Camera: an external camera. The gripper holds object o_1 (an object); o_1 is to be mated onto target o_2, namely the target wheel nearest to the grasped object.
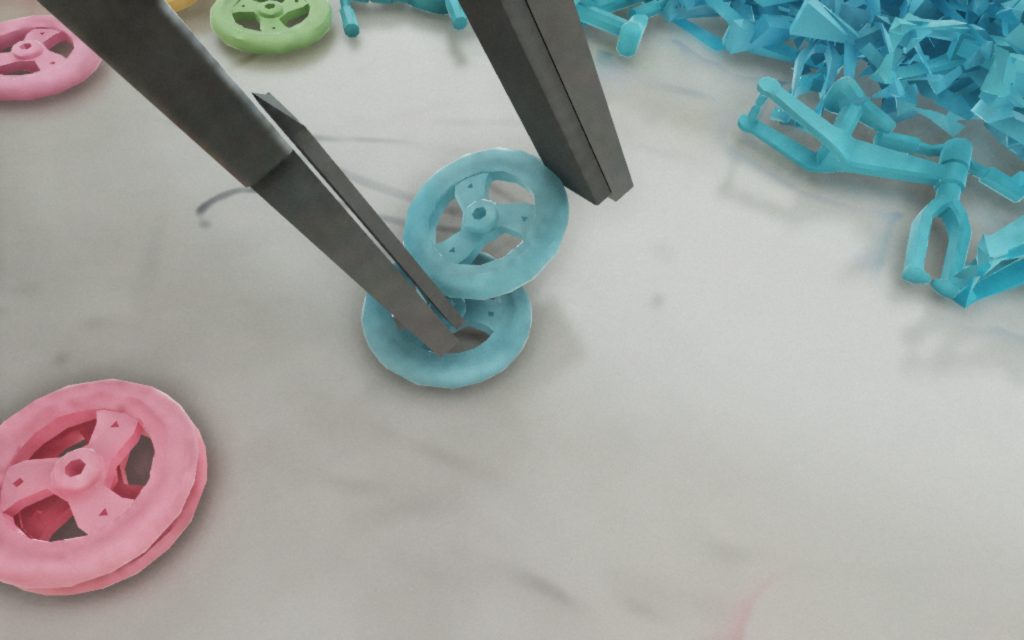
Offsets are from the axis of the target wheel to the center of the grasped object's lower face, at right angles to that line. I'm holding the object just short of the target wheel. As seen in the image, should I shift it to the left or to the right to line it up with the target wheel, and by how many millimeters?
To the left, 7.3 mm

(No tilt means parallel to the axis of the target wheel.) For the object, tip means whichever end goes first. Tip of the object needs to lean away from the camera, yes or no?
No

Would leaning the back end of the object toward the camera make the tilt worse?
Yes

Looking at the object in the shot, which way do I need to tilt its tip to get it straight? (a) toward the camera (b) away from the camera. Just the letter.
a

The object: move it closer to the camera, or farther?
Closer

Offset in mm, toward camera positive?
-11.5 mm

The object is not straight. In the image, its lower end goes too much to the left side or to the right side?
right
